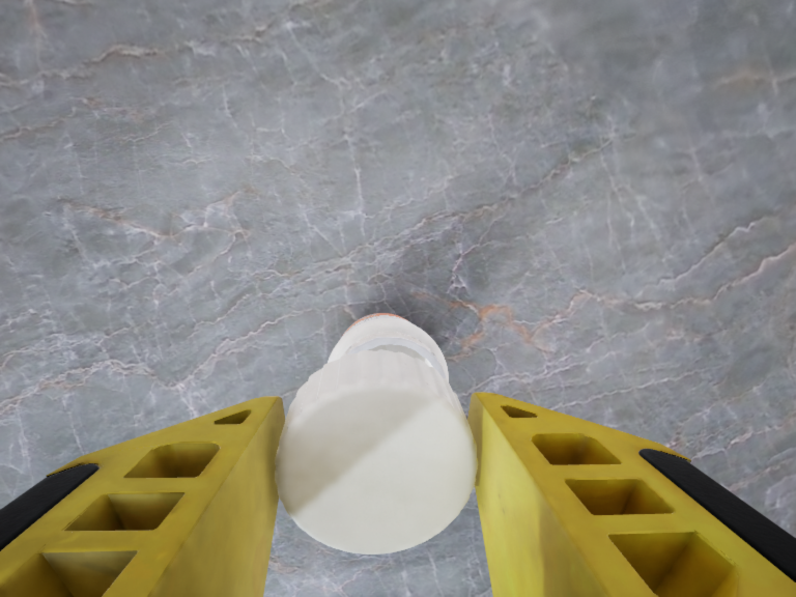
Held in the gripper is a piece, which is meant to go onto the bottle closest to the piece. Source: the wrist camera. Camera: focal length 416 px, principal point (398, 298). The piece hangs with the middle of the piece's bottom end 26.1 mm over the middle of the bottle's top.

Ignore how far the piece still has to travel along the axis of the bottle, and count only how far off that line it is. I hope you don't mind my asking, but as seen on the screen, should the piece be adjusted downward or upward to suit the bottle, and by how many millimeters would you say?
Upward, 2 mm

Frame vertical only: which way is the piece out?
Toward the bottom

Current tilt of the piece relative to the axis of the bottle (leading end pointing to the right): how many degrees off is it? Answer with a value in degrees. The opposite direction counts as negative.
-1

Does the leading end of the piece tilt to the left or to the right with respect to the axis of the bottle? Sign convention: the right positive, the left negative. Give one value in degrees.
-1

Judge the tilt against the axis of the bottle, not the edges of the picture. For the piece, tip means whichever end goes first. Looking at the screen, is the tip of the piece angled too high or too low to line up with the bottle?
Too high

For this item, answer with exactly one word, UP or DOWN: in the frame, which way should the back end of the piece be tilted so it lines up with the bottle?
UP

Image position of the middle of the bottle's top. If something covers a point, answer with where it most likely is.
(390, 396)

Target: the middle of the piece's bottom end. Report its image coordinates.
(376, 432)

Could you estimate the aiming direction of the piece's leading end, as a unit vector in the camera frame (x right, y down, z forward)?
[-0.08, -0.26, 0.96]

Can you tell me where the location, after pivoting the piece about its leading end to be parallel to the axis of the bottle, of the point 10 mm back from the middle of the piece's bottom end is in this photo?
(376, 447)

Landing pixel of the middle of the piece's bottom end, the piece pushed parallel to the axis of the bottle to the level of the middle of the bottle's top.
(375, 404)

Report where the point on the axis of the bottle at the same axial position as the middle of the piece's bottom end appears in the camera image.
(394, 422)
